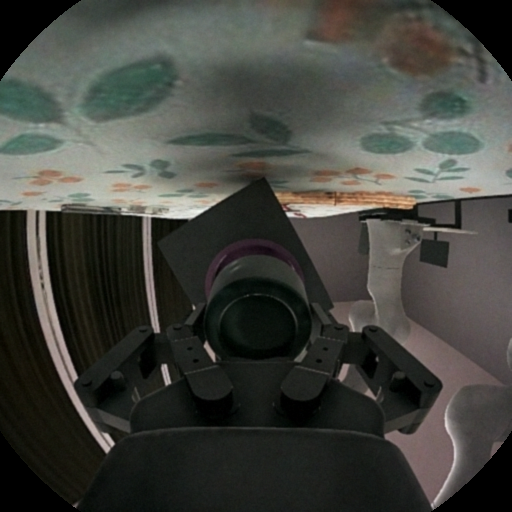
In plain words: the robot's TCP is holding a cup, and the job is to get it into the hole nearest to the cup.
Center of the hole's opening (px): x=254, y=289
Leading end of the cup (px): x=258, y=302
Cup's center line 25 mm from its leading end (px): x=258, y=315
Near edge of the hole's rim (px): x=257, y=245
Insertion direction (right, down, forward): [0.02, -0.13, 0.99]
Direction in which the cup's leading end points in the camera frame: [0.01, -0.14, 0.99]
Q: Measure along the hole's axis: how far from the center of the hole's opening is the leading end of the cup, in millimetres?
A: Hard to tell at this size: roughly 10 to 30 mm. A closer look would settle it.
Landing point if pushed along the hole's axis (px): x=258, y=294
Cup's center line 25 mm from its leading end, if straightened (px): x=257, y=315
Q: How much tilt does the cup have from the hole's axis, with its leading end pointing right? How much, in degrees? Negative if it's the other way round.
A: 0
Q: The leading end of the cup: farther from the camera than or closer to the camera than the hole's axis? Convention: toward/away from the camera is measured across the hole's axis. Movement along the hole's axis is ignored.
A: Farther
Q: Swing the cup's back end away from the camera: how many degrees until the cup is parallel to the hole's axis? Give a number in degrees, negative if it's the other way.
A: 0
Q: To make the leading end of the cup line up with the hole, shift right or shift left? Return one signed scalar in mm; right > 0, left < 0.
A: -4
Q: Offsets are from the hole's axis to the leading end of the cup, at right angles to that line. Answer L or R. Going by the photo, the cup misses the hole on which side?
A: R
